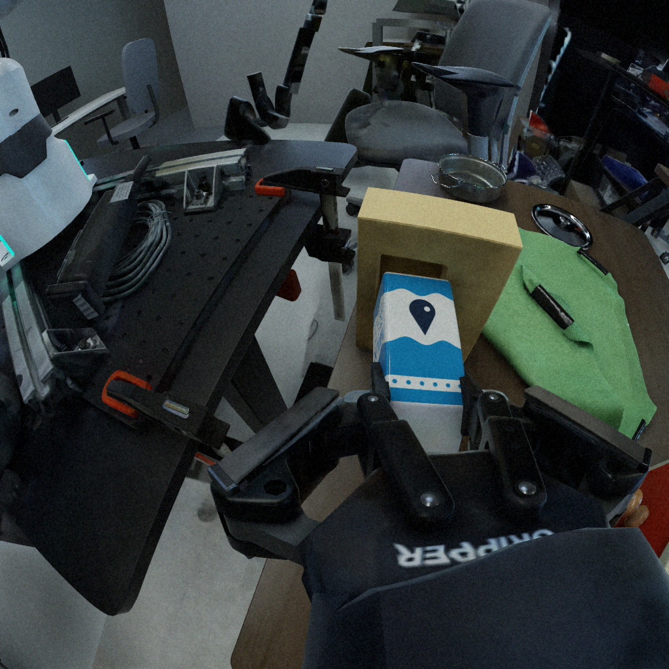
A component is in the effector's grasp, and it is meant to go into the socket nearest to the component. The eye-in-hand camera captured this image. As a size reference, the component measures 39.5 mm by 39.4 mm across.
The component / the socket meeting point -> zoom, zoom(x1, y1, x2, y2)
zoom(250, 190, 560, 500)
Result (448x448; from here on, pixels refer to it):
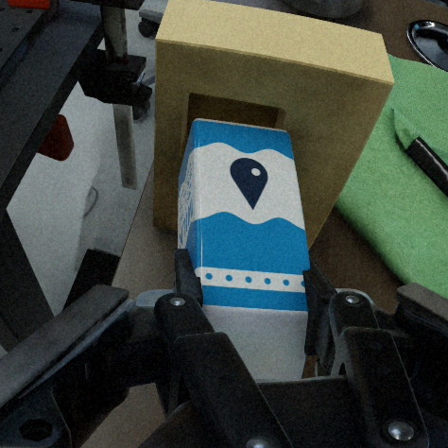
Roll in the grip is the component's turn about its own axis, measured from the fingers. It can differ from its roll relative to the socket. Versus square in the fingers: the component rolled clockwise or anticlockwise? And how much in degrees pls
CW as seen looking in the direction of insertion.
7 degrees clockwise
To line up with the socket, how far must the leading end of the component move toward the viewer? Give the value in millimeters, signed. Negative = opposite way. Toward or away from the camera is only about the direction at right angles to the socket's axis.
6.3
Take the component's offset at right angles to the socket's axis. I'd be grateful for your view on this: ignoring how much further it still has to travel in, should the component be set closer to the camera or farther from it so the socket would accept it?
closer
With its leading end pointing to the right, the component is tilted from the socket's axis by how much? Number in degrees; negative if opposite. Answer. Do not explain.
-10
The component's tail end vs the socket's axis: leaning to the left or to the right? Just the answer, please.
right
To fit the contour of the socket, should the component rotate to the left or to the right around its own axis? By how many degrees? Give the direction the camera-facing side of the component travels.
6 degrees left
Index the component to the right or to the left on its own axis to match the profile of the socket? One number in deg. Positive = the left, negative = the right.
6
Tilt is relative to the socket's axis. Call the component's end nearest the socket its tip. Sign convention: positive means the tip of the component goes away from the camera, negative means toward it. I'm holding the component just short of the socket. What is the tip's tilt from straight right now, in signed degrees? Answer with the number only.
-2
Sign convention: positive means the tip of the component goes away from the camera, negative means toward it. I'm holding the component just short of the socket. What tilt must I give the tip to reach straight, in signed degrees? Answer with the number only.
2
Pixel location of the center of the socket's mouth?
(229, 135)
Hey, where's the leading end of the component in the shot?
(230, 152)
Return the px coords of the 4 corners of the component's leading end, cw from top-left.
(193, 115), (288, 127), (261, 184), (178, 175)
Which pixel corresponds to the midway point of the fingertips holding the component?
(239, 271)
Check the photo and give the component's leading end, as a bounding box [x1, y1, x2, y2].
[178, 115, 288, 184]
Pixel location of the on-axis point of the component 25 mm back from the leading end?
(234, 202)
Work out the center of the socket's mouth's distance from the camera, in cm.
19.6 cm
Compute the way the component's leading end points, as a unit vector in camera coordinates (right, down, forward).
[0.08, -0.84, 0.54]
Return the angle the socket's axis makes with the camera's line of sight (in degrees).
46
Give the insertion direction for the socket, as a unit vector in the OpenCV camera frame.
[0.24, -0.81, 0.54]
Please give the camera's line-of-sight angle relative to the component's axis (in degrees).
50
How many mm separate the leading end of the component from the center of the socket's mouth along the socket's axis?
3.6 mm
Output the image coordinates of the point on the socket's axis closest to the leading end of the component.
(228, 142)
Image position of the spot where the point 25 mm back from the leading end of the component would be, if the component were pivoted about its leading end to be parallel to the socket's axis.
(223, 200)
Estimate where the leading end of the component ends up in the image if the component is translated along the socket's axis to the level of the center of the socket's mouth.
(231, 146)
